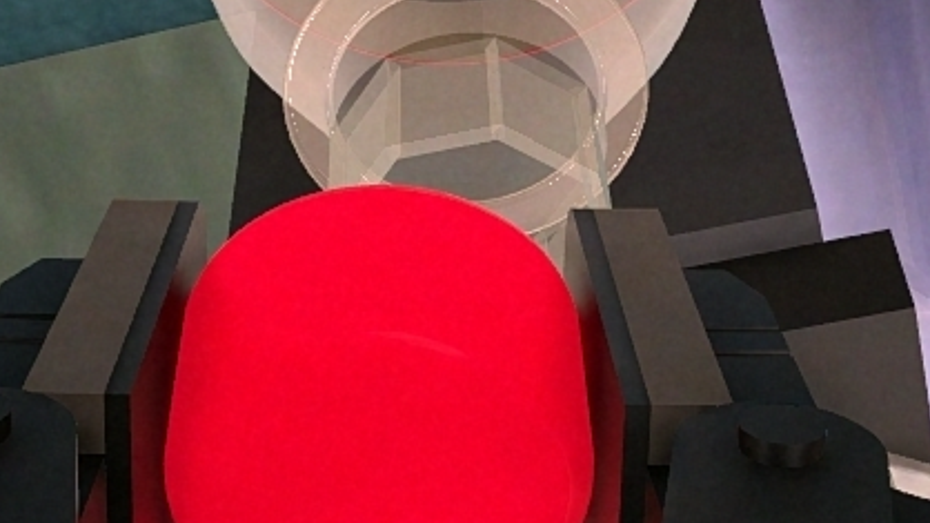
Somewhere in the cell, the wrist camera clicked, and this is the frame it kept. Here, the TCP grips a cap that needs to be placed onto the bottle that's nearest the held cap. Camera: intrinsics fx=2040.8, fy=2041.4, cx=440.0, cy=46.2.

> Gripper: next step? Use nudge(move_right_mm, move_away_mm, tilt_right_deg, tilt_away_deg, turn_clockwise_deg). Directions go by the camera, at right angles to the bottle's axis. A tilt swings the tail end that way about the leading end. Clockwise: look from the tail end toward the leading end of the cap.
nudge(7.2, 3.3, 0, -1, 0)
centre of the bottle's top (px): x=473, y=245
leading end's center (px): x=381, y=332
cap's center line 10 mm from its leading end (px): x=380, y=427
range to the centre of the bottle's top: 16.7 cm
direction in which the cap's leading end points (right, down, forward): [-0.01, -0.55, 0.84]
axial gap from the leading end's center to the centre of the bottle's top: 15 mm
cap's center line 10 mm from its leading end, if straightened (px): x=379, y=425
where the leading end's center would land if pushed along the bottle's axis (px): x=384, y=213
